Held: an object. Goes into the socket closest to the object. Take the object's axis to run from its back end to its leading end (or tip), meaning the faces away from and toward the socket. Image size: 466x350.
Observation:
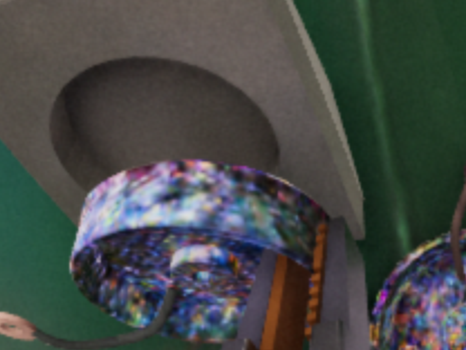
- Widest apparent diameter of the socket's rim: 234 px
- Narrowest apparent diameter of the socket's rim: 162 px
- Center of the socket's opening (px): [161, 153]

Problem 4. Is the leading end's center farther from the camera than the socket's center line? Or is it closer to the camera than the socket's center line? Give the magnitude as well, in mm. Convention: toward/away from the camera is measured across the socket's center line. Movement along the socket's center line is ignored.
6.5 mm closer

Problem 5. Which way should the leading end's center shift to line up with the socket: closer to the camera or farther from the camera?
Farther
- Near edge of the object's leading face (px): [232, 159]

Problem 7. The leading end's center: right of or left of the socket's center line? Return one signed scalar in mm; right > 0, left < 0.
19.9
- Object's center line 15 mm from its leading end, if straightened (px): [201, 278]
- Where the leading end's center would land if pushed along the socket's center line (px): [222, 152]
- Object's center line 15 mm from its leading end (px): [203, 280]
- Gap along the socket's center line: 33.8 mm

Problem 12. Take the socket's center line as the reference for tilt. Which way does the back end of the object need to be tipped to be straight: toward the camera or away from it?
The back end needs to be tipped toward the camera.
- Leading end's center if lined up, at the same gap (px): [140, 233]
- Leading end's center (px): [208, 235]
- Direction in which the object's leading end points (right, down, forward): [0.06, -0.75, 0.66]
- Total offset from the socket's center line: 20.9 mm
